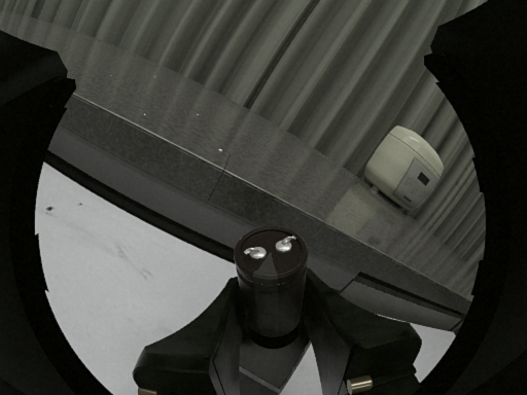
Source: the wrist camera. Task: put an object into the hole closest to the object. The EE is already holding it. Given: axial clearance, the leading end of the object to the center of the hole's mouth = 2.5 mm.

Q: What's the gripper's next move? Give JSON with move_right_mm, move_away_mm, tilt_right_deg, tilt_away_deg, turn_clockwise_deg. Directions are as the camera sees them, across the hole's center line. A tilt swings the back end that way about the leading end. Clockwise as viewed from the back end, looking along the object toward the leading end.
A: {"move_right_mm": -0.3, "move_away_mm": -4.0, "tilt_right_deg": -1, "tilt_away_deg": -7, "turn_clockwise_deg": 0}
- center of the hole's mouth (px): (273, 322)
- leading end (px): (273, 314)
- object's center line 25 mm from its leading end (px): (272, 286)
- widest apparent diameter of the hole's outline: 56 px
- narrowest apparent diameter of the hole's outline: 50 px
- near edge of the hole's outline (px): (275, 348)
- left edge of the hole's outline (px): (245, 324)
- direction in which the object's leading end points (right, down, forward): [0.05, 0.84, 0.53]
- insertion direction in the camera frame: [0.06, 0.78, 0.63]
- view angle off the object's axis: 30°
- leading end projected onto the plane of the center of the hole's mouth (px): (273, 316)
